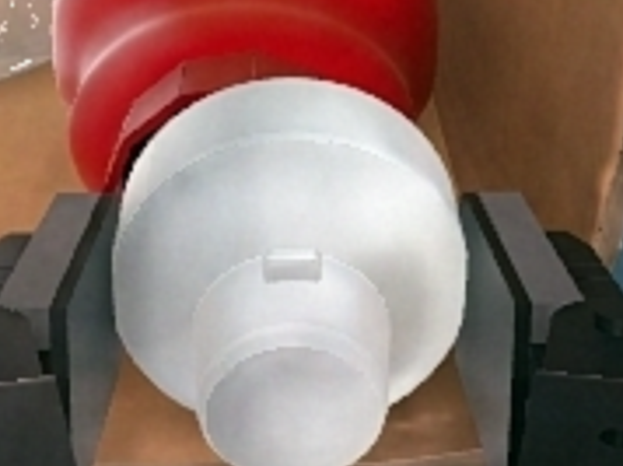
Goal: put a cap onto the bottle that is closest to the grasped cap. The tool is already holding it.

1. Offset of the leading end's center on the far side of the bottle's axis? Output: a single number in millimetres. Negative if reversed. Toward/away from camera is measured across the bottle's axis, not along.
-0.6
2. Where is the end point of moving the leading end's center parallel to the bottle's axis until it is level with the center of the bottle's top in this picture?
(289, 211)
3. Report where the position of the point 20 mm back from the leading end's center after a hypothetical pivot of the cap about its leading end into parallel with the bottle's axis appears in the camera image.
(293, 304)
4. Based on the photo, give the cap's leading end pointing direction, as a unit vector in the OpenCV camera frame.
[-0.06, -0.45, 0.89]
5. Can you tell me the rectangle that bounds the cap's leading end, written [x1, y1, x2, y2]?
[121, 75, 454, 358]
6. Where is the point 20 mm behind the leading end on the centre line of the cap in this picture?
(291, 323)
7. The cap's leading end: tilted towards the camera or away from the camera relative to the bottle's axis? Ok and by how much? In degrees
7 degrees towards
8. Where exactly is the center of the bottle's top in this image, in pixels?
(240, 215)
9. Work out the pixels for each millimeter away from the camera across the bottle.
7.1
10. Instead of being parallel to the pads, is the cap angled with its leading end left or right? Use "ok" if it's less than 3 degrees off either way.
ok
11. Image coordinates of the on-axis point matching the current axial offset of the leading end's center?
(240, 230)
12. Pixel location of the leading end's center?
(289, 225)
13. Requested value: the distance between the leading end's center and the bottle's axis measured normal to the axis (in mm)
6.2
